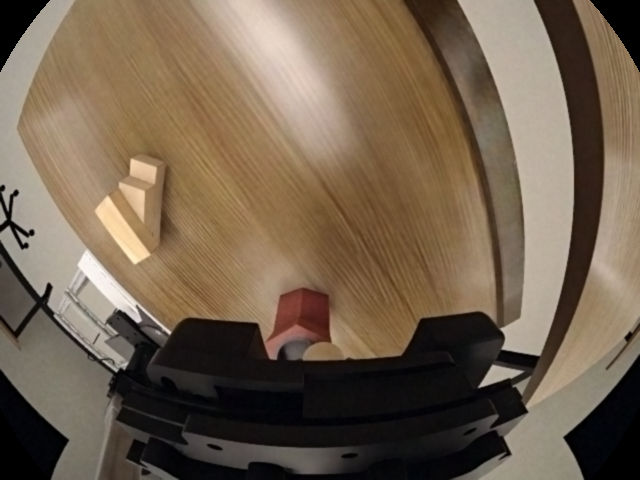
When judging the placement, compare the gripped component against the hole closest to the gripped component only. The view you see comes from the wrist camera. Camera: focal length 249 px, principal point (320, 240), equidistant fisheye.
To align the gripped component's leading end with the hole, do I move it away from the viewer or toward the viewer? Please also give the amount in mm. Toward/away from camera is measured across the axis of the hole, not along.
away, 5.6 mm

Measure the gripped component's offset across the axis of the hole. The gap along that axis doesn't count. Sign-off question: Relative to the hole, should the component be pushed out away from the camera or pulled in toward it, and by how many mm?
Out away from the camera, 5.6 mm
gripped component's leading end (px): (323, 360)
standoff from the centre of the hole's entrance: 12.5 mm
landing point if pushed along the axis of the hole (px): (323, 355)
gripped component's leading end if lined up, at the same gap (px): (297, 366)

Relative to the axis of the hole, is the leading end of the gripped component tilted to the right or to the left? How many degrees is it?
left, 1°

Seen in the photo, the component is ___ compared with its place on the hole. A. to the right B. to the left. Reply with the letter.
A
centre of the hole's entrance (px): (299, 360)
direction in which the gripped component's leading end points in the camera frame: [-0.02, 0.00, 1.00]

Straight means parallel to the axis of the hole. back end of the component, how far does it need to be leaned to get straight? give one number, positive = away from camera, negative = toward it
-8°

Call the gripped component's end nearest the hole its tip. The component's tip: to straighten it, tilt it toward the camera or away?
Away, by 8°.
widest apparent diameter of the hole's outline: 45 px
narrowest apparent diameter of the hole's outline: 40 px
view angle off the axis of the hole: 20°
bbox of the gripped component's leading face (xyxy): [302, 341, 344, 378]
